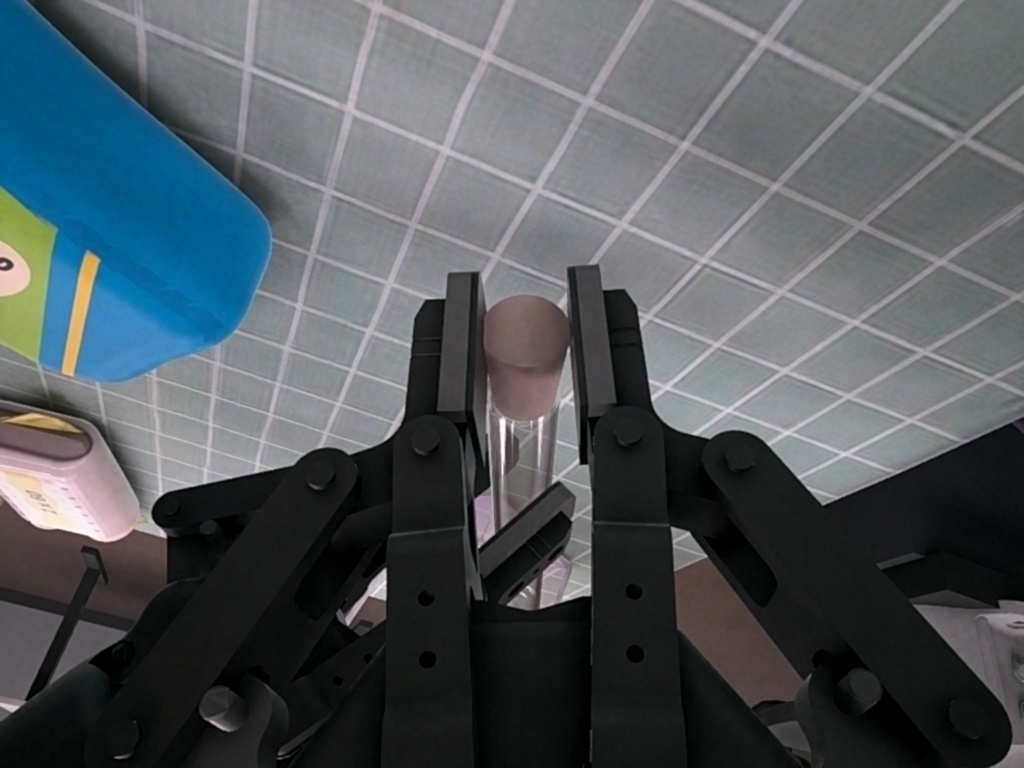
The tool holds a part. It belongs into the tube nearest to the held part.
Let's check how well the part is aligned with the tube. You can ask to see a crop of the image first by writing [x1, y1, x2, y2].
[450, 320, 630, 500]
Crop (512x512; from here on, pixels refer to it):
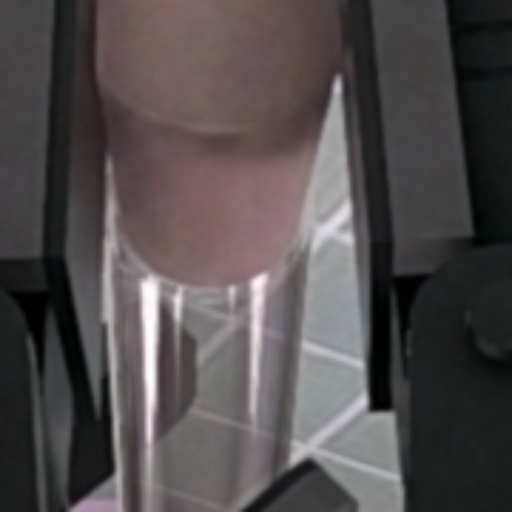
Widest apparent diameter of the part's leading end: 180 px
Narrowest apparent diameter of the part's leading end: 153 px
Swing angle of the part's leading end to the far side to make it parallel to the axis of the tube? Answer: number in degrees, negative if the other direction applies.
0.8
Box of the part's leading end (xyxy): [121, 139, 300, 292]
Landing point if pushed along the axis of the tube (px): [210, 228]
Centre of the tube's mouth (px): [207, 201]
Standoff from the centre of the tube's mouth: 0.0025 m
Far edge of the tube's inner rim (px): [209, 120]
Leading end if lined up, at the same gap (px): [208, 186]
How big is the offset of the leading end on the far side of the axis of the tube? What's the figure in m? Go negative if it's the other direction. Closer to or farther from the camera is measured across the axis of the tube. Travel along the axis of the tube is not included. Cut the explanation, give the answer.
-0.0028
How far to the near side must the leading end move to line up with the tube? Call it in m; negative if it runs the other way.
-0.0028
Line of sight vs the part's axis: 31.4 deg
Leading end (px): [210, 214]
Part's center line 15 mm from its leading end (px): [213, 117]
